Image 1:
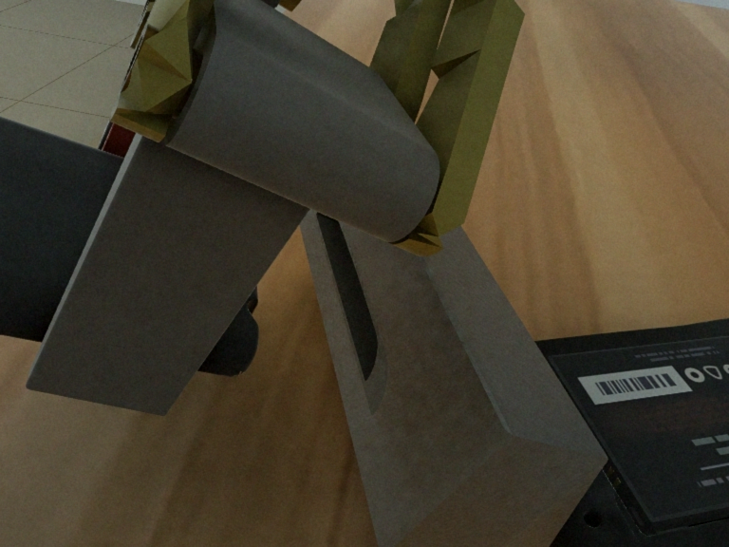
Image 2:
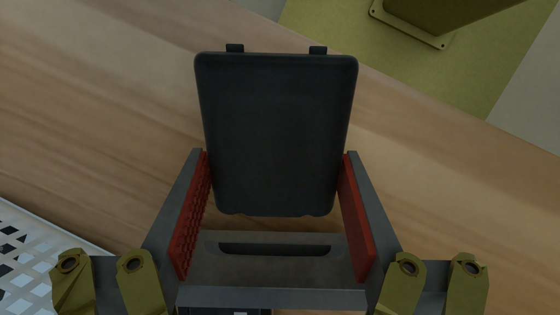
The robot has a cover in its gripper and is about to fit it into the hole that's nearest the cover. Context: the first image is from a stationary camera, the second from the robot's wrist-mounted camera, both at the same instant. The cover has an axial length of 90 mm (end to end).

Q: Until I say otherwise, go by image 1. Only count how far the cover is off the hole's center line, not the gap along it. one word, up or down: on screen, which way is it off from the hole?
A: down
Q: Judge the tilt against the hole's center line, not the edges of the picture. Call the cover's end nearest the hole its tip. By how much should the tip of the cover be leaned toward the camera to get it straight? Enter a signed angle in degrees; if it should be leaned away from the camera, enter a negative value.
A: -2°
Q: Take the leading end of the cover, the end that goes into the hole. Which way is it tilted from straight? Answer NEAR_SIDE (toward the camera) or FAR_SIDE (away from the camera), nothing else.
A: NEAR_SIDE
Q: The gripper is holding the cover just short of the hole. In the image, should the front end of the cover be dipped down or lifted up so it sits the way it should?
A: down
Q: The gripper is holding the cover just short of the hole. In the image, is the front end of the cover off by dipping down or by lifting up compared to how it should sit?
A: up
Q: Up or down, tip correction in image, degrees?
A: Down 3°
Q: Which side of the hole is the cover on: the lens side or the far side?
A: the far side
